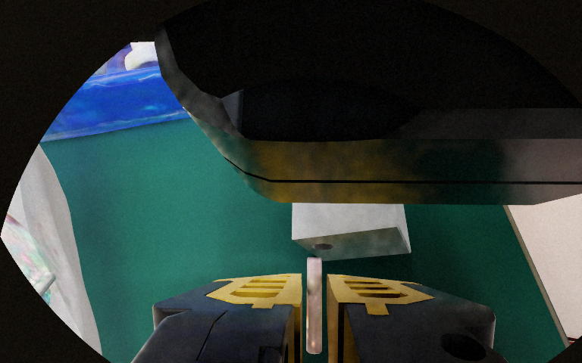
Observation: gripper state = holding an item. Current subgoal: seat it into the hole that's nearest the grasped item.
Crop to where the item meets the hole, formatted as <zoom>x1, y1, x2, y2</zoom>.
<zoom>250, 213, 400, 363</zoom>
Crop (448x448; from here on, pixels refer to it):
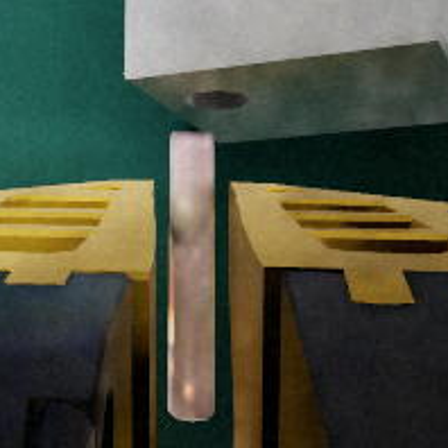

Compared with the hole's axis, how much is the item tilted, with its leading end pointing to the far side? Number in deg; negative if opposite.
-15

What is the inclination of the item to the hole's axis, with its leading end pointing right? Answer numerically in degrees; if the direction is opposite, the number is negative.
1

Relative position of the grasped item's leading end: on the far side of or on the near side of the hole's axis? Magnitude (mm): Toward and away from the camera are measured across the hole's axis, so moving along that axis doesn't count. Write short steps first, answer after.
Leading end at x=191, y=132, hole at x=216, y=100
Gap along the axis ≈ 4.9 mm
Pushed straight in, it lands at x=191, y=95
Its miss has a component of 5.7 px to the near side
Scale that way ≈ 2.23 px/mm
Offset = 5.7 / 2.23 = 2.6 mm
Answer: Near side, 2.6 mm

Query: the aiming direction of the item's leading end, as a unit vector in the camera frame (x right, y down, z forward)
[0.02, -0.97, 0.23]

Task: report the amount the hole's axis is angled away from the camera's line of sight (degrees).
73°

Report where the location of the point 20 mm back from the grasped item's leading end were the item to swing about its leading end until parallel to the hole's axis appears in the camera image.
x=194, y=300
